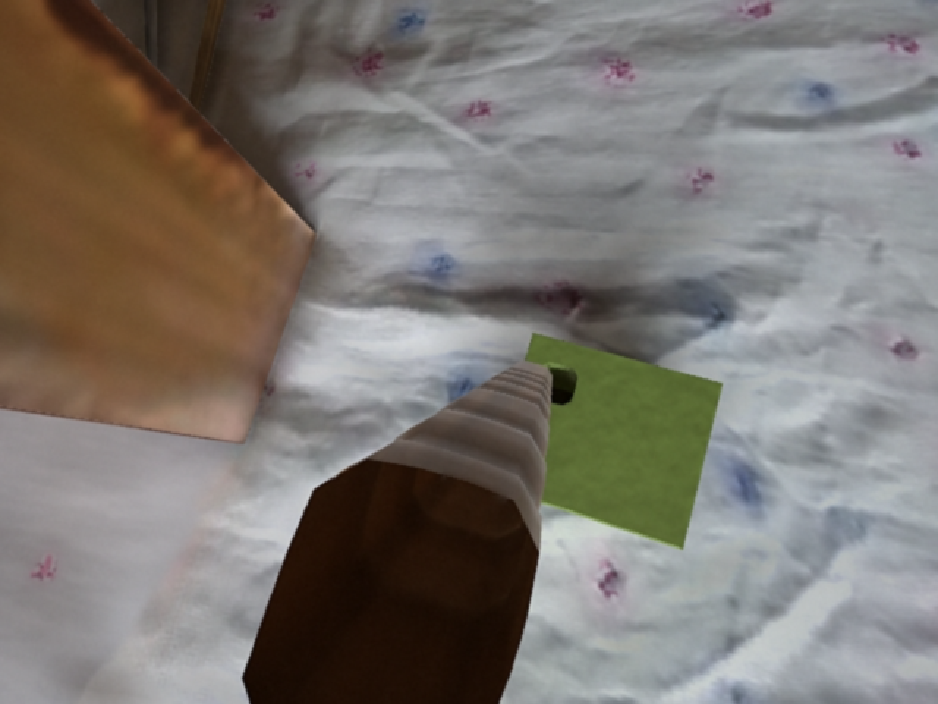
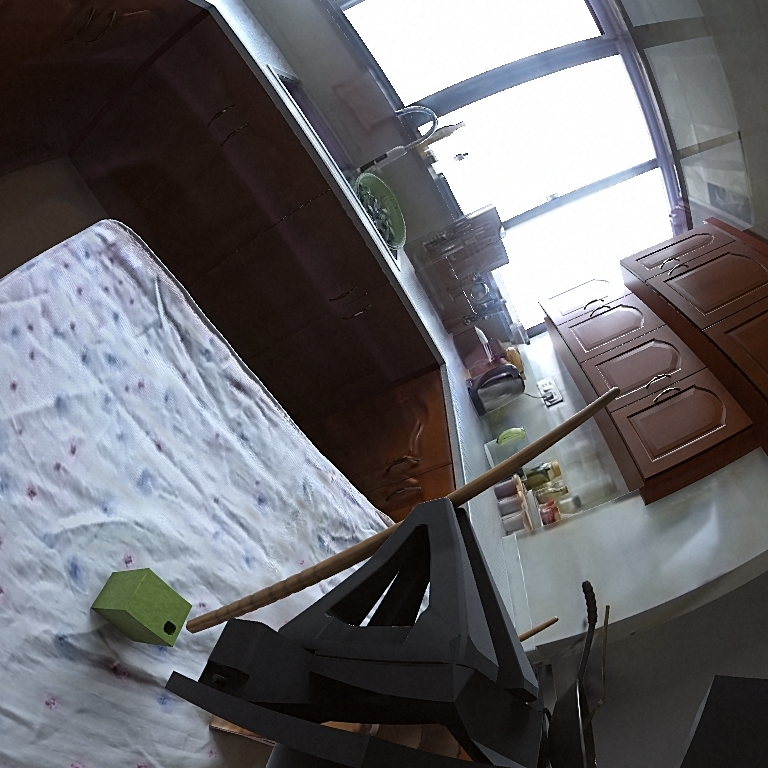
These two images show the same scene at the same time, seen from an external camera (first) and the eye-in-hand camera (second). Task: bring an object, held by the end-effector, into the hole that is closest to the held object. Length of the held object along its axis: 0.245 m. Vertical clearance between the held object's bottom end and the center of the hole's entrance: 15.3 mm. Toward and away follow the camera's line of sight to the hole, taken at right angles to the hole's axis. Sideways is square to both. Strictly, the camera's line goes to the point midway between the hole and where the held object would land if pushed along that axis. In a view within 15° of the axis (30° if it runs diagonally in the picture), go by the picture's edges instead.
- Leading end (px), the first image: [529, 382]
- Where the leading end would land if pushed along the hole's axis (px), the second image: [176, 626]

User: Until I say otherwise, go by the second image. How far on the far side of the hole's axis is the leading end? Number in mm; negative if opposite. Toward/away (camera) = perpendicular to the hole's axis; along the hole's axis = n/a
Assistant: +4.8

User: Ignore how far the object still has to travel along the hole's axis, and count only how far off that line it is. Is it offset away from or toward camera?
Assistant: Away
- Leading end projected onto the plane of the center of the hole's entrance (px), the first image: [533, 396]
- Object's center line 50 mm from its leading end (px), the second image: [249, 603]

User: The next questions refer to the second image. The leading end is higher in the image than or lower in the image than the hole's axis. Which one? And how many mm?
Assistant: Higher, 1.3 mm

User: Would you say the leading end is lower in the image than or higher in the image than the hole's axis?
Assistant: Higher

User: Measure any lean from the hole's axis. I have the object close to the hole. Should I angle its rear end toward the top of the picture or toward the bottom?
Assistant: Bottom
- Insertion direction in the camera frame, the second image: [-0.87, 0.38, 0.32]
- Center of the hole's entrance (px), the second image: [169, 628]
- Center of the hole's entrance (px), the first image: [555, 383]
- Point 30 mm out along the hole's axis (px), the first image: [552, 347]
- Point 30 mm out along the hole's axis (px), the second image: [199, 629]
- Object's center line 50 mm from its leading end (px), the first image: [504, 426]

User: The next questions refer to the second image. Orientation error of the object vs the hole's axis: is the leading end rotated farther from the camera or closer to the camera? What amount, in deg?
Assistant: Closer, 3 degrees

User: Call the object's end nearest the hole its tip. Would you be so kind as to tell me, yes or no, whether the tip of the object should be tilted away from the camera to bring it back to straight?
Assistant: Yes
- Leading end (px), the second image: [190, 627]
